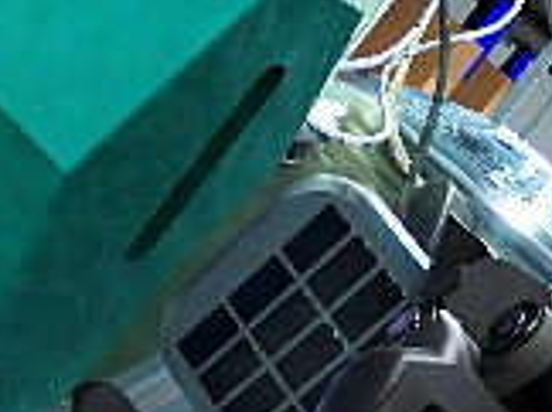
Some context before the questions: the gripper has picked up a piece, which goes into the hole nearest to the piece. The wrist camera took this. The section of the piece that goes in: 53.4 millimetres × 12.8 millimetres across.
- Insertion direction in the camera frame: [-0.71, -0.64, 0.29]

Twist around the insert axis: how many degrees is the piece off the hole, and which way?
3.3°, clockwise

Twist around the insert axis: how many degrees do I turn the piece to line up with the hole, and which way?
3.3°, counterclockwise
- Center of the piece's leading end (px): (239, 241)
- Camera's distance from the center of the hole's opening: 18.7 cm
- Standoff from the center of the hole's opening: 17.6 mm

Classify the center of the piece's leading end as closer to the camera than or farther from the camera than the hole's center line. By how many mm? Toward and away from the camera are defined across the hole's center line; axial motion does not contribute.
Hard to tell from this view: somewhere between 8.0 mm closer and 3.0 mm farther. A closer look or another angle would help.
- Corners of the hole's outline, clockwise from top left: (270, 62), (291, 68), (143, 259), (113, 266)

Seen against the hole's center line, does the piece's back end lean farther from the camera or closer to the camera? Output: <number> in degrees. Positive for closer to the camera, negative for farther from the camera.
11.7

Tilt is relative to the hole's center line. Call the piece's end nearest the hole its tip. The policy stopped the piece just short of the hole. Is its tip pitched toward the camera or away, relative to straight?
Its tip is pitched away from the camera.

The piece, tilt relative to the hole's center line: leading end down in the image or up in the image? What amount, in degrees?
10.2° up

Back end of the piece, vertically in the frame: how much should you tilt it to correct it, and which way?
10.2°, up
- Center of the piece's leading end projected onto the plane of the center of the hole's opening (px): (177, 184)
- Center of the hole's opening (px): (202, 168)
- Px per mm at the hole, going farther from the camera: 1.4
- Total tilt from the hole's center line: 15.4°
